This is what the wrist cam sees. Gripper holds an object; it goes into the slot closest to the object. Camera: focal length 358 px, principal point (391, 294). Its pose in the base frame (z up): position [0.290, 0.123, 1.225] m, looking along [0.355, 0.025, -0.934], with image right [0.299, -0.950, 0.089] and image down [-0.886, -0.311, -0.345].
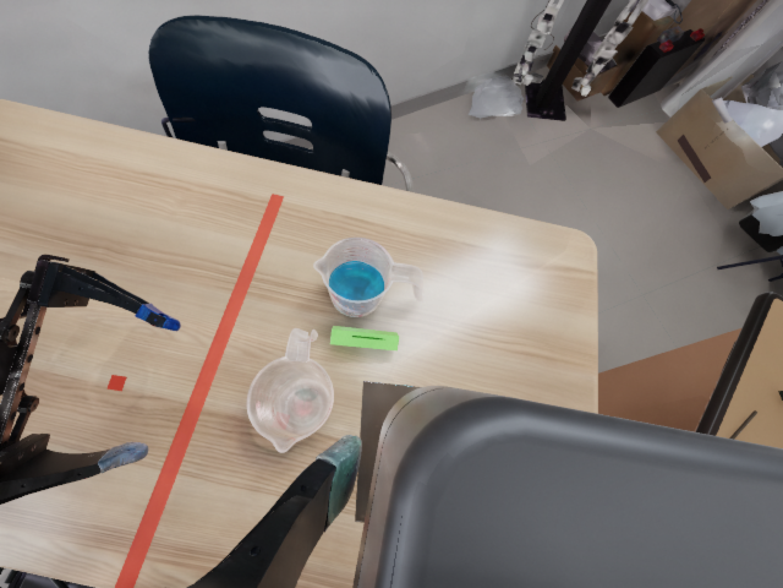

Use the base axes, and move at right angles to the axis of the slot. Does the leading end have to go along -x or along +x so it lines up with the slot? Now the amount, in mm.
-x, 6 mm
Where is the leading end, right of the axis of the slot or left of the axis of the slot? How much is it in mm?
right, 8 mm
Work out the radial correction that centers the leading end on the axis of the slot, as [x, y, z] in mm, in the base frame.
[-6.3, 6.4, -1.5]
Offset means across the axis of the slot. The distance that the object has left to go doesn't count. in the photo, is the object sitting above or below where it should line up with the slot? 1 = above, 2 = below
1
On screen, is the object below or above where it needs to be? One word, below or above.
above
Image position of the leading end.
(392, 384)
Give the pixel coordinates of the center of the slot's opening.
(368, 337)
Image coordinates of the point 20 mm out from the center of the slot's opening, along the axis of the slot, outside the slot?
(369, 340)
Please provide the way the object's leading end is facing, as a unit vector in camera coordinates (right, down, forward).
[-0.09, -0.05, 0.99]
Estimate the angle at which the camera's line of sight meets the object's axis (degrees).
18 deg
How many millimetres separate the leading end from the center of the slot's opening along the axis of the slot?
Can't tell exactly when looking along the axis: roughly 192 to 241 mm. A side view would help.
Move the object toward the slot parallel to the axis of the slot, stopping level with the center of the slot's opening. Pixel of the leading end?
(375, 334)
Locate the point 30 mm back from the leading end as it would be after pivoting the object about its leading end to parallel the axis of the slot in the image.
(397, 398)
